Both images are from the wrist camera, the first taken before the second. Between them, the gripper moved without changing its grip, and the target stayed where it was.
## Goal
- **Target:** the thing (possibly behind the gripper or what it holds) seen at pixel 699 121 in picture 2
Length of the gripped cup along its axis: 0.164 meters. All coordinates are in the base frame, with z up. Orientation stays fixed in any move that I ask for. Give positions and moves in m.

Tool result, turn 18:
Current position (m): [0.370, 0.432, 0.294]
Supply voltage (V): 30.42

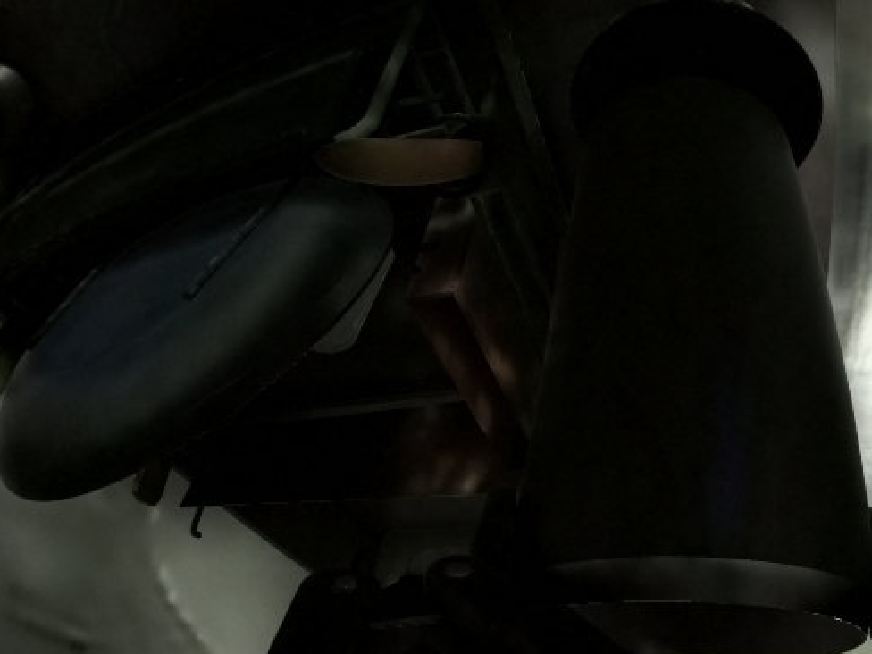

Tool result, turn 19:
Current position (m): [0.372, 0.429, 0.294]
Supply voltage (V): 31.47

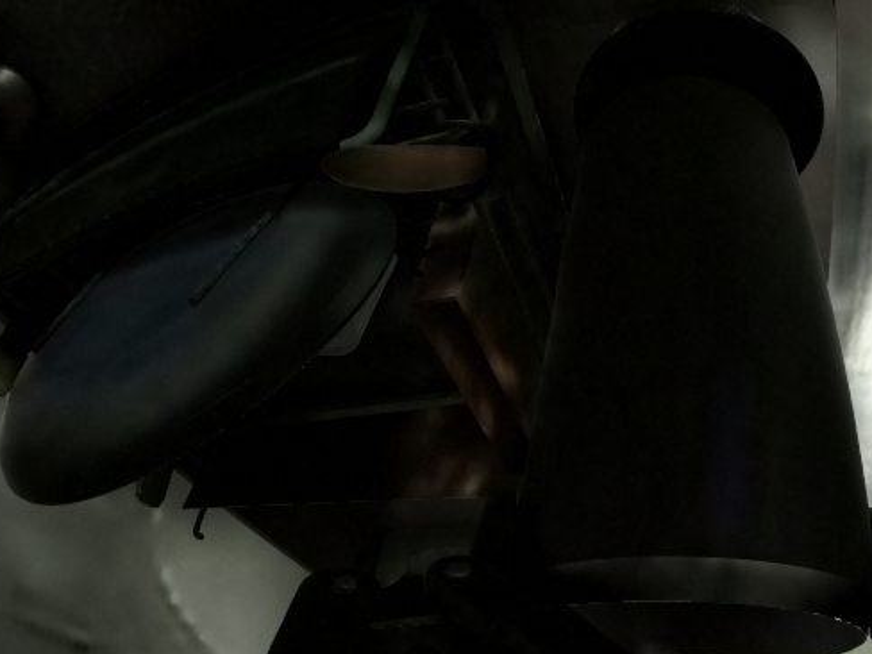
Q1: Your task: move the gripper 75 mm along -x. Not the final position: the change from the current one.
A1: [-0.075, 0.000, 0.000]
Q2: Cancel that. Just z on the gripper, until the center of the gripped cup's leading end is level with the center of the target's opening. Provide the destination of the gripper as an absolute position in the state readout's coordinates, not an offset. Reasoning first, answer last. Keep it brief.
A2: Now at [0.372, 0.429, 0.294]
Move by [0.000, 0.000, -0.010]
x: 0.372 + 0.000 = 0.372
y: 0.429 + 0.000 = 0.429
z: 0.294 - 0.010 = 0.284
Answer: [0.372, 0.429, 0.284]
